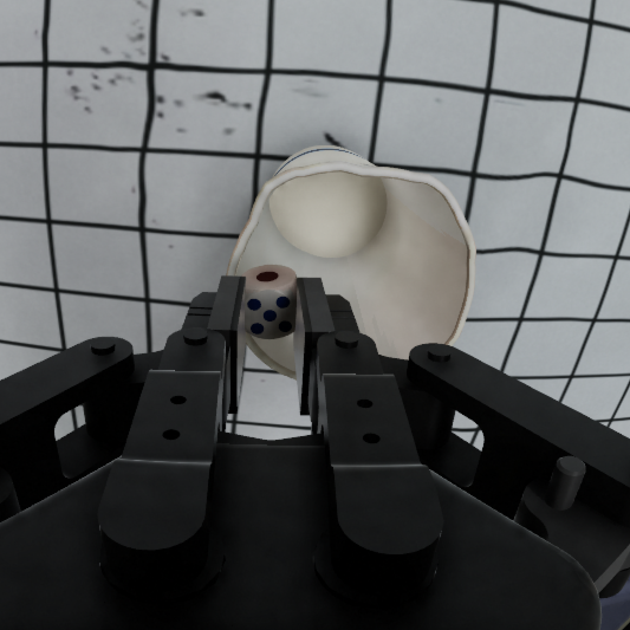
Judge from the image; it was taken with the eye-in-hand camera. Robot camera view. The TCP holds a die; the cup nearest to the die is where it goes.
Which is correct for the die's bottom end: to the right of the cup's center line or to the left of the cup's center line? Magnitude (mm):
26.4 mm left
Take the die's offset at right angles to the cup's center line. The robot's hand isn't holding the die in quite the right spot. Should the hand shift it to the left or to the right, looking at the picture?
It should shift it to the right.
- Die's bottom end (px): (270, 288)
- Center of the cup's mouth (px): (359, 283)
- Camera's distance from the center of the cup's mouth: 16.9 cm
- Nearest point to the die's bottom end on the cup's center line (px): (359, 284)
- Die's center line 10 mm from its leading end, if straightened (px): (269, 305)
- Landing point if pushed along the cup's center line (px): (270, 286)
